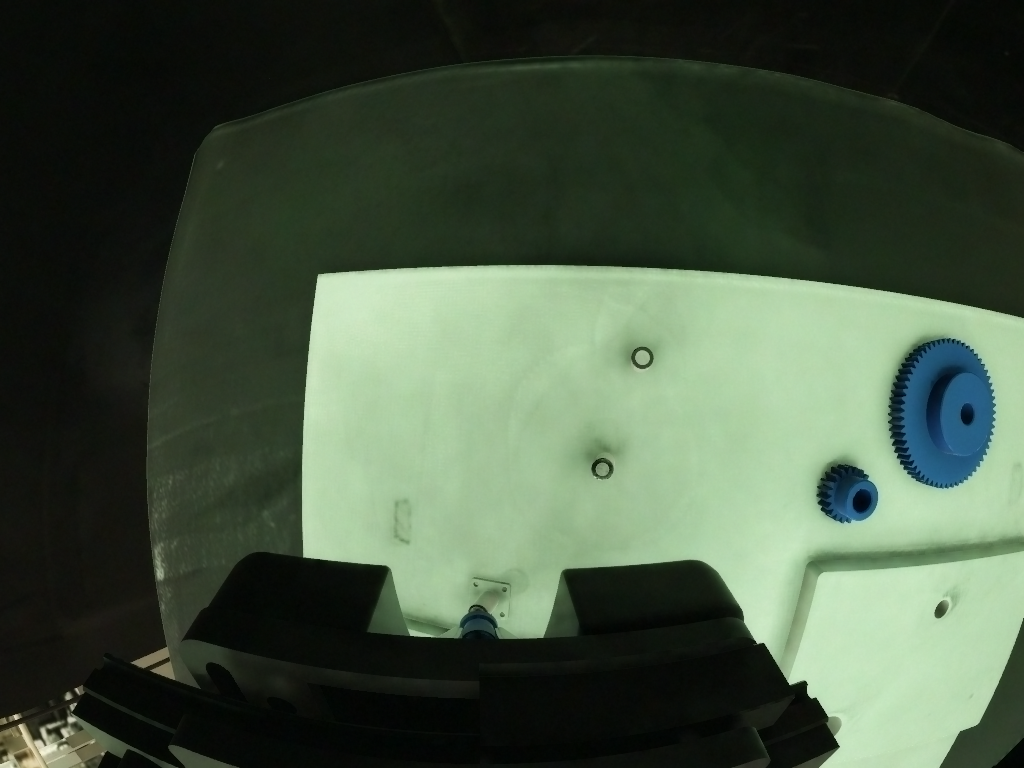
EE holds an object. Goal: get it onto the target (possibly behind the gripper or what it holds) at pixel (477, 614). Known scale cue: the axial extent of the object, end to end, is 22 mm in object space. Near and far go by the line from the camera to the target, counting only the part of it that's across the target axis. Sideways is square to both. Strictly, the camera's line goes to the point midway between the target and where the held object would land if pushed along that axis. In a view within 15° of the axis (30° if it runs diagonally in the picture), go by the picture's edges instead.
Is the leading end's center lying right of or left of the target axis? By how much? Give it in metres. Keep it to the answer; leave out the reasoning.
Right, 0.003 m
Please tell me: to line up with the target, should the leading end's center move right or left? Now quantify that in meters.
Left, 0.003 m
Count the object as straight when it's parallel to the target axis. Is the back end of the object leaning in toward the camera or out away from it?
toward
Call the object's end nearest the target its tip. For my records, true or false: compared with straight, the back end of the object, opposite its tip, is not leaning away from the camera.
True
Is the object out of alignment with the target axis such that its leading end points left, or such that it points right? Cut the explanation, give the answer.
Left
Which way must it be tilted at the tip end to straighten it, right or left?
right
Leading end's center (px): (478,626)
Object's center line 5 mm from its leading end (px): (478,632)
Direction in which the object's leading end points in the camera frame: [-0.06, 0.05, 1.00]
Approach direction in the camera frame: [0.25, 0.04, 0.97]
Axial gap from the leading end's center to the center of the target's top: 0.010 m
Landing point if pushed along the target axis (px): (486,615)
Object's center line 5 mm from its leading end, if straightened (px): (474,632)
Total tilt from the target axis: 18°
